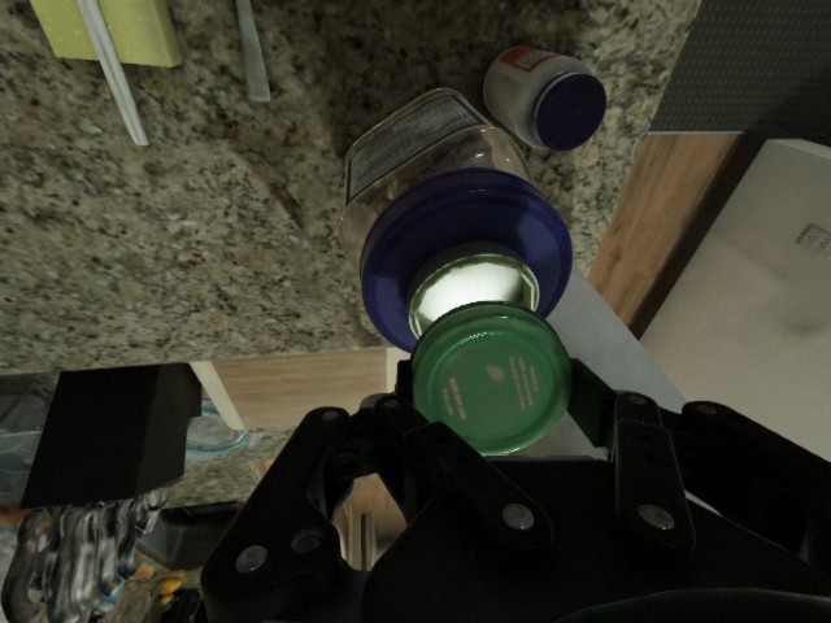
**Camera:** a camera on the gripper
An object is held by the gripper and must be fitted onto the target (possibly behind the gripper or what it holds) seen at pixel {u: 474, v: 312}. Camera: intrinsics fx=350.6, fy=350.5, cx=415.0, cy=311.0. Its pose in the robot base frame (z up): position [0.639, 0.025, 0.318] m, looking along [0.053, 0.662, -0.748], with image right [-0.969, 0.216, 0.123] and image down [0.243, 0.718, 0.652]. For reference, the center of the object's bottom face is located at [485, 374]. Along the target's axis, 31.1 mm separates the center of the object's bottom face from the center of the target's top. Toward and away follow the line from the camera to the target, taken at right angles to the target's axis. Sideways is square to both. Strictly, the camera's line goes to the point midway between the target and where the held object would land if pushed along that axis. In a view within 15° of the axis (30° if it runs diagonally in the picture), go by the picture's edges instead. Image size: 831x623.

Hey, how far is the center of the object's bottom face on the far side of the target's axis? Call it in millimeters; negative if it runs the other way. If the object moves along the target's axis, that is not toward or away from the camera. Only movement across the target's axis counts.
9
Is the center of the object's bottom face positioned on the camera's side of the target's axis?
No
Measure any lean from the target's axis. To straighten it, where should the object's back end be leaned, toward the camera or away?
It should be leaned away from the camera.
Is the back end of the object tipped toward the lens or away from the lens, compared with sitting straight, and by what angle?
Toward the lens, 23°
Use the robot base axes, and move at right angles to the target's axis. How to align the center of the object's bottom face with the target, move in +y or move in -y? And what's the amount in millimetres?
-y, 10 mm
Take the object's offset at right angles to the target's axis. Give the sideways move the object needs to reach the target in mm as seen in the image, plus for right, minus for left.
+5 mm
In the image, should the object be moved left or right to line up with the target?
Right
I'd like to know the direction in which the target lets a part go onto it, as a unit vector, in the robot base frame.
[0.00, 0.00, -1.00]
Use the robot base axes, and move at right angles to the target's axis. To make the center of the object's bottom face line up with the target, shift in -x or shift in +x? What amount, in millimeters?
-x, 4 mm
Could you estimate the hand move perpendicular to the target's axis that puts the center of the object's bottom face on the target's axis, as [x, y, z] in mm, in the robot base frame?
[-3.7, -10.0, 0.0]
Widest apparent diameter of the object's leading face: 158 px
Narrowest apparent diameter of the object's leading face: 137 px
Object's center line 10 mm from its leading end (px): [490, 385]
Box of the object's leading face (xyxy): [407, 299, 564, 438]
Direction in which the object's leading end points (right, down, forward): [0.00, -0.33, 0.94]
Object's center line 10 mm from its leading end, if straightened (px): [492, 391]
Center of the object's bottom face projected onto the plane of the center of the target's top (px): [469, 327]
